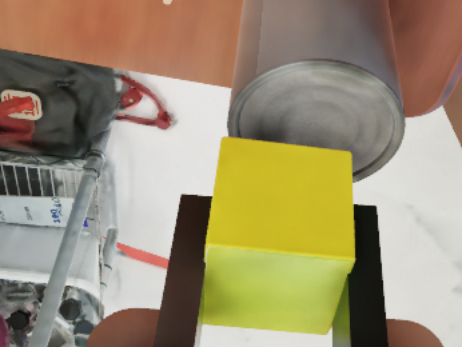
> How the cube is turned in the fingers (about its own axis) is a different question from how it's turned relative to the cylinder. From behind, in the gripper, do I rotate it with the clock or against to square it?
against
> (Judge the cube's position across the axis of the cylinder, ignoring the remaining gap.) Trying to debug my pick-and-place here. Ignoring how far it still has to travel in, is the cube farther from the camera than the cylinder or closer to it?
Farther
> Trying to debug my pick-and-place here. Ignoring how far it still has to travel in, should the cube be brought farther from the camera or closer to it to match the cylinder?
Closer
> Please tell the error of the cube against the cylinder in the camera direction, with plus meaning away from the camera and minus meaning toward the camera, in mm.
+5 mm
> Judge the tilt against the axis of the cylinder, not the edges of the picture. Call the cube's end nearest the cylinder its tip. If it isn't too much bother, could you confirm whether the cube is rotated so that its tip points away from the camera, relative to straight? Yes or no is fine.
No
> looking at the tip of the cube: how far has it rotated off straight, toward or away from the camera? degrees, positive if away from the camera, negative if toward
-2°
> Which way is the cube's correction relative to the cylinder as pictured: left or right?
Right
